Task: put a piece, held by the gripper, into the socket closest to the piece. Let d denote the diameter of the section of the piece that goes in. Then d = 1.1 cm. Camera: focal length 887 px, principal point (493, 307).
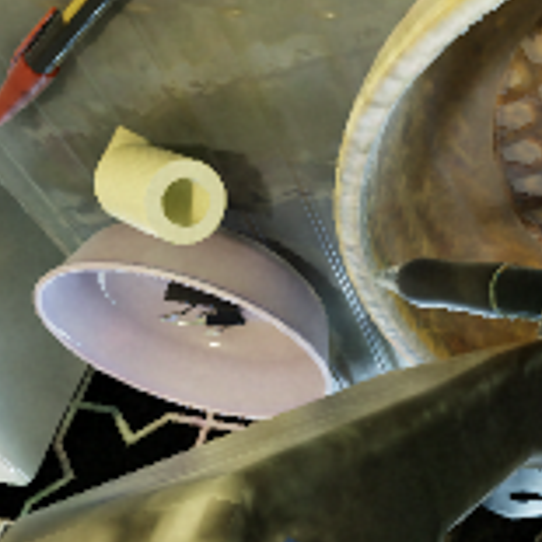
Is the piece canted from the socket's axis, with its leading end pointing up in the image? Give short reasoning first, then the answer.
Leading end at (373, 275)
50 mm back along its center line: (518, 291)
If it were straight, that would be at (522, 333)
The difference has a component of 37.1 px up in the image
At about 5.01 px/mm, that's 37.1 / 5.01 = 7.4 mm
Its back end leans asin(7.4 / 50) = 9° that way, so its leading end points down in the image
Answer: No
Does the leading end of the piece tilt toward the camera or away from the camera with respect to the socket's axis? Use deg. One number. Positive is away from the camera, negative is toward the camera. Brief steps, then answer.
Leading end at (373, 275)
50 mm back along its center line: (518, 291)
If it were straight, that would be at (522, 333)
The difference has a component of 15.7 px toward the camera
At about 3.3 px/mm, that's 15.7 / 3.3 = 4.8 mm
Its back end leans asin(4.8 / 50) = 6° that way, so its leading end points away from the camera
Answer: 6
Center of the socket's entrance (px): (186, 202)
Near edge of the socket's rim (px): (163, 193)
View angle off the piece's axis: 35°
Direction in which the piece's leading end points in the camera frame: [-0.67, -0.09, 0.74]
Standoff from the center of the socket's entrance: 99.9 mm
